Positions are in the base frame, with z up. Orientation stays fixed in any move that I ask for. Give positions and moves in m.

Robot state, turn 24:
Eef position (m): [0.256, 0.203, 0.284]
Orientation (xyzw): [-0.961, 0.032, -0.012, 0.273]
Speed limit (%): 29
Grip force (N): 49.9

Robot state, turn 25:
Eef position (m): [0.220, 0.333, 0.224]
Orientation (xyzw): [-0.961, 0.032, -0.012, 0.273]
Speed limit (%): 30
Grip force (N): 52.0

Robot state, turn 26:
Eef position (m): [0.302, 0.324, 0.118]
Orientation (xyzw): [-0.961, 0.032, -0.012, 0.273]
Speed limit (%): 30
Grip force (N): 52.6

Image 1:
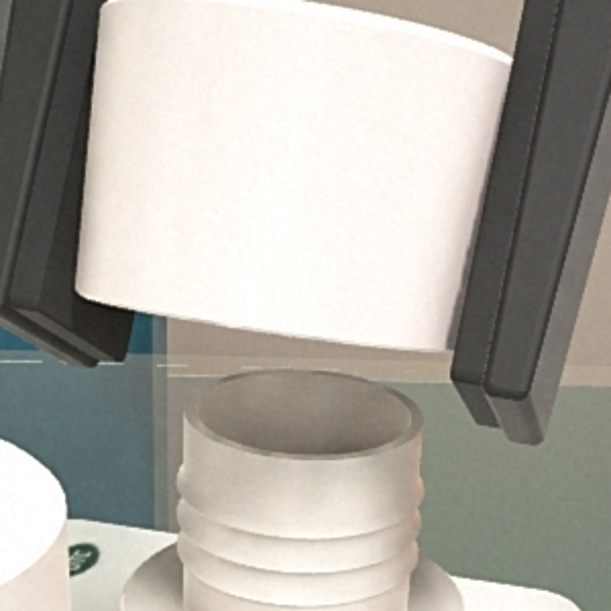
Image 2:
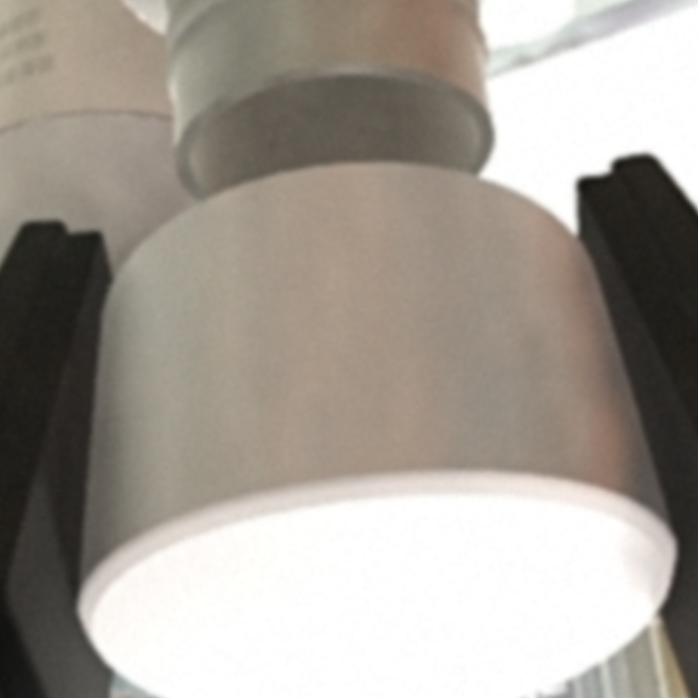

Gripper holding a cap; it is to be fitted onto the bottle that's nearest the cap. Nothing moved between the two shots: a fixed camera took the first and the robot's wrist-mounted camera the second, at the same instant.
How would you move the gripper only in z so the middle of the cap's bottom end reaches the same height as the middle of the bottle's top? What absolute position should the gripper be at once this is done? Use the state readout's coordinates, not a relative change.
[0.302, 0.324, 0.105]
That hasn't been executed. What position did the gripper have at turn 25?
[0.220, 0.333, 0.224]
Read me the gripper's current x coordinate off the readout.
0.302 m
